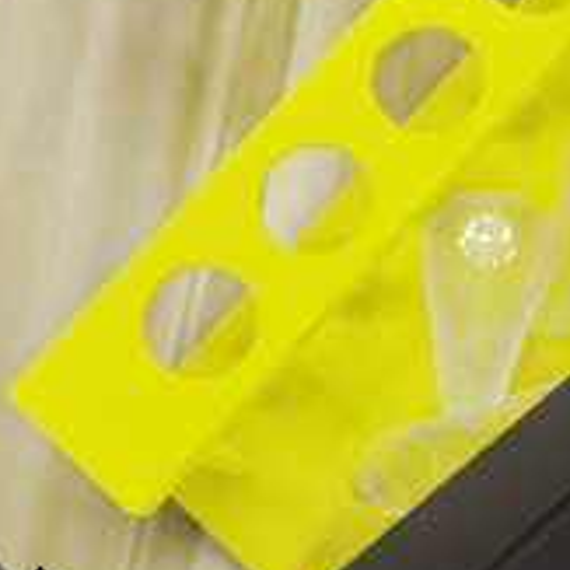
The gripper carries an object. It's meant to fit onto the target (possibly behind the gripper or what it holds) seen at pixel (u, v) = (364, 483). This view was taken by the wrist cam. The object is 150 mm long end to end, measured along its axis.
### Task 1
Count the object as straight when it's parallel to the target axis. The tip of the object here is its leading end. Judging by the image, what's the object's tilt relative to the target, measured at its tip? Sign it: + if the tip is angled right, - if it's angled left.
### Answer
-23°
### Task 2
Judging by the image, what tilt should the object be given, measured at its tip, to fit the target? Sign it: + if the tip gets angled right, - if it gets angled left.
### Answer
23°
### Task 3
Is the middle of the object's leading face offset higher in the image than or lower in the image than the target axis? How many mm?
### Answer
higher, 1.7 mm
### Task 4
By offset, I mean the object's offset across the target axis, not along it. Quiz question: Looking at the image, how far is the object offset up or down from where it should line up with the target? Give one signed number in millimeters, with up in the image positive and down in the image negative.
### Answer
+1.7 mm
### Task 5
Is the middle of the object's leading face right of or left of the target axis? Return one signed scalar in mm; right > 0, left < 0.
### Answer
6.8
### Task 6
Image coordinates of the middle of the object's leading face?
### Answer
(400, 472)
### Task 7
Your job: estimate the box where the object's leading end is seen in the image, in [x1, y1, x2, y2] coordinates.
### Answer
[360, 430, 439, 514]
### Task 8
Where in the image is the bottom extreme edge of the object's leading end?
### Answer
(400, 514)
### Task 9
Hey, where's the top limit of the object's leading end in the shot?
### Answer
(401, 429)
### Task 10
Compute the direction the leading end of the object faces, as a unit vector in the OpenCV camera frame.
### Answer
[-0.35, 0.15, 0.92]
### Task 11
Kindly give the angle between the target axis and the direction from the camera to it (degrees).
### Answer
6°
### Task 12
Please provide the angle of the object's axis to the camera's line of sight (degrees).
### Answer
20°
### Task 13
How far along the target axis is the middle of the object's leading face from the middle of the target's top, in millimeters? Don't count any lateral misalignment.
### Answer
Can't tell exactly when looking along the axis: about 0 to 18 mm. A side view would help.
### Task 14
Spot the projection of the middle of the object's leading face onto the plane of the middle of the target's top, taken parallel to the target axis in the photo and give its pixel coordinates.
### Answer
(402, 473)
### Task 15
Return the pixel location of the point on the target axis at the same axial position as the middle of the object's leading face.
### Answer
(362, 481)
